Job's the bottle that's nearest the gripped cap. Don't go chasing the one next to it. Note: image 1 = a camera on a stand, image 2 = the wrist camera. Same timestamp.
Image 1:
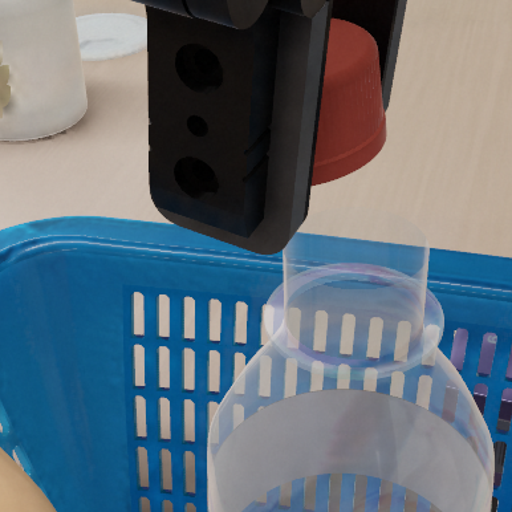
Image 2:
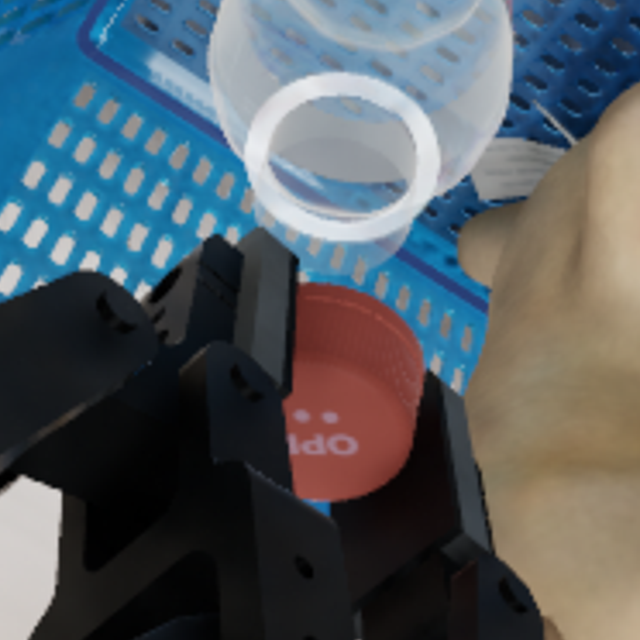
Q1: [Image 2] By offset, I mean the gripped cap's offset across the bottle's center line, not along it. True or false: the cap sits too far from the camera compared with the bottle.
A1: True
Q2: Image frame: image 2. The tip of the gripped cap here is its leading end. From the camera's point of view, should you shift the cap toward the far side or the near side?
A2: The near side
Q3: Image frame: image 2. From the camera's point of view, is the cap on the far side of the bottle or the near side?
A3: The far side
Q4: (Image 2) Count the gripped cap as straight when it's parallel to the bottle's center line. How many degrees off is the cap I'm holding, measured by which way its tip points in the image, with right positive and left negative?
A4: 2.0°
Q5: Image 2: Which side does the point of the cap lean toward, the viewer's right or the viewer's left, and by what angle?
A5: The viewer's right, 2.0°
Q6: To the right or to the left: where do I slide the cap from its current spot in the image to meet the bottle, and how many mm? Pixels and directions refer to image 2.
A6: To the left, 3 mm
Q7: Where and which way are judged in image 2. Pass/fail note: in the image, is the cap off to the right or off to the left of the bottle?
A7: Off to the right
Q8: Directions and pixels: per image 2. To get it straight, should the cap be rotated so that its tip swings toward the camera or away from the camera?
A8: Away from the camera
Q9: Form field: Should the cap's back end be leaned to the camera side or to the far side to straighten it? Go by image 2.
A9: The back end should be leaned 5.8° to the camera side.
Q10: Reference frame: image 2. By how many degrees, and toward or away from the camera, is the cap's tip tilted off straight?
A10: 5.8 degrees, toward the camera.
